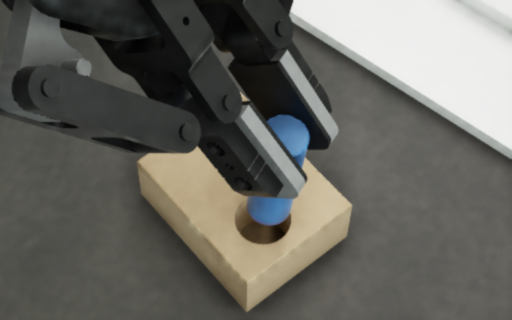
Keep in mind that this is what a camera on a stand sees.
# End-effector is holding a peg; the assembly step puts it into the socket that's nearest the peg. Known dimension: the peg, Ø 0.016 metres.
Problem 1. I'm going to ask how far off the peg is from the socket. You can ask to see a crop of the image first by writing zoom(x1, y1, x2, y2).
zoom(170, 100, 380, 310)
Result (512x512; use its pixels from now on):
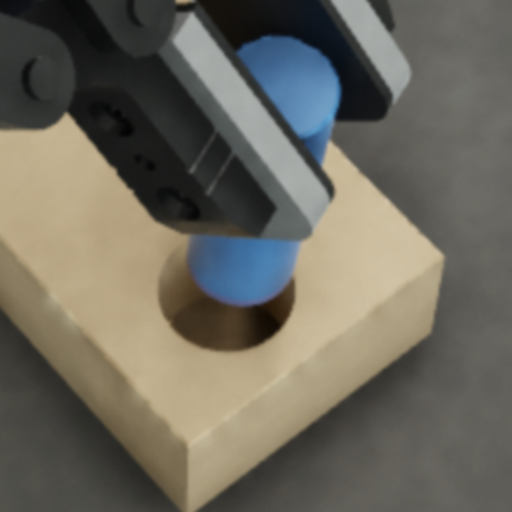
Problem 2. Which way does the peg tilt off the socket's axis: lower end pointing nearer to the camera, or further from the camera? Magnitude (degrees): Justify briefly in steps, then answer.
If it were straight, the peg would be seen about 29° from end-on
It's seen about 27° from end-on
Its upper end leans 29 - 27 = 2° nearer to the camera, so its lower end points further from the camera
Answer: Further, 2°
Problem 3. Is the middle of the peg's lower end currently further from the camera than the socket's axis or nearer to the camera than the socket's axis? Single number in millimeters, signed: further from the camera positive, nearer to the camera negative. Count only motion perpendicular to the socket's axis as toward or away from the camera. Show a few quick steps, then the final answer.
Lower end at x=240, y=258, socket at x=226, y=290
Gap along the axis ≈ 2.7 mm
Pushed straight in, it lands at x=240, y=267
Its miss has a component of 23.3 px further from the camera
Scale that way ≈ 6.03 px/mm
Offset = 23.3 / 6.03 = 3.9 mm
Answer: 3.9
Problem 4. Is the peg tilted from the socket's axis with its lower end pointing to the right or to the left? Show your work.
Lower end at x=240, y=258
30 mm back along its center line: x=262, y=159
If it were straight, that would be at x=245, y=152
The difference has a component of 17.4 px to the right
At about 7.34 px/mm, that's 17.4 / 7.34 = 2.4 mm
Its upper end leans asin(2.4 / 30) = 5° that way, so its lower end points to the left
Answer: Left
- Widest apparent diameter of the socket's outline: 138 px
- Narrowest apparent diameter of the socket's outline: 122 px
